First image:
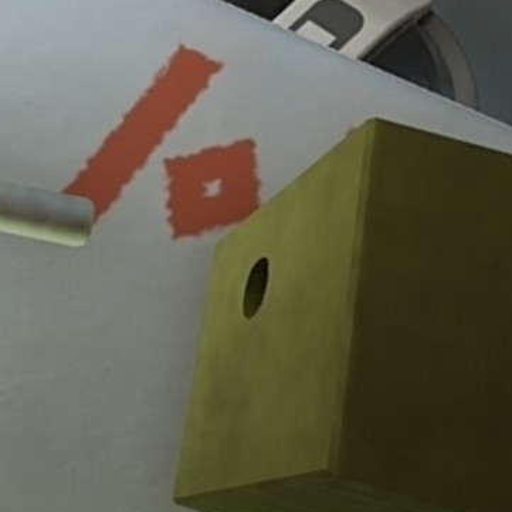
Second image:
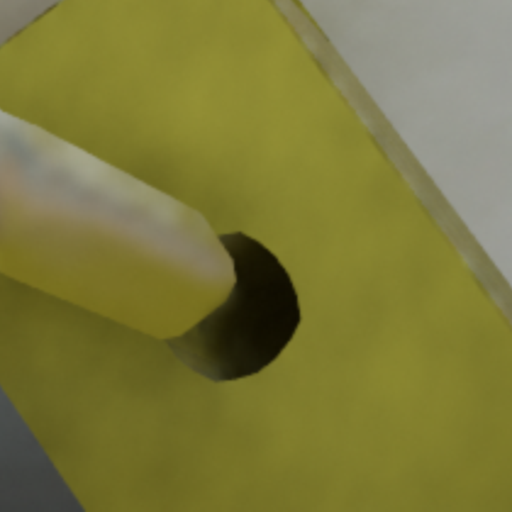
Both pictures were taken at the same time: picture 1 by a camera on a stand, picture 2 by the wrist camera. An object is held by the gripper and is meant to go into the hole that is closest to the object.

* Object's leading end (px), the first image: (90, 224)
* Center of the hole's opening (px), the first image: (255, 287)
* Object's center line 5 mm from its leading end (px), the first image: (47, 215)
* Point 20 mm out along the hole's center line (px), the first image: (87, 238)
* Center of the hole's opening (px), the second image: (228, 306)
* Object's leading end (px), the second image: (178, 274)
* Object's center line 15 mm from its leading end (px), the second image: (66, 220)
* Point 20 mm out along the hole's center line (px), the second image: (136, 253)
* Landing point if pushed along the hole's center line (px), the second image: (267, 325)
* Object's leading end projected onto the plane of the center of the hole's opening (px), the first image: (263, 273)

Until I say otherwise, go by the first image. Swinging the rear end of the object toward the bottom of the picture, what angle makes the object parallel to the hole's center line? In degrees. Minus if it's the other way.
-5

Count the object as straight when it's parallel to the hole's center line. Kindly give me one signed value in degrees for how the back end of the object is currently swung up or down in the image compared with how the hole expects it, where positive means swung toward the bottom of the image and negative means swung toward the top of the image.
+5°

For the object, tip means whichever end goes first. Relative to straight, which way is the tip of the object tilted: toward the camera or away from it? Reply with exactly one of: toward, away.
toward

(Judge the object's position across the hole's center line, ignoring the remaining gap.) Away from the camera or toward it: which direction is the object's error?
Toward the camera.

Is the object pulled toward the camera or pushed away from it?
pulled

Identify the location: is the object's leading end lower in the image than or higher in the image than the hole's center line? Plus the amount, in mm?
Higher, 1.8 mm

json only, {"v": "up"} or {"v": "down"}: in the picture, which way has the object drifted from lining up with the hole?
{"v": "up"}

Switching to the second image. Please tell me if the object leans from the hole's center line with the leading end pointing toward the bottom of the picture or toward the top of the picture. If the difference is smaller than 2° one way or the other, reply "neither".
neither
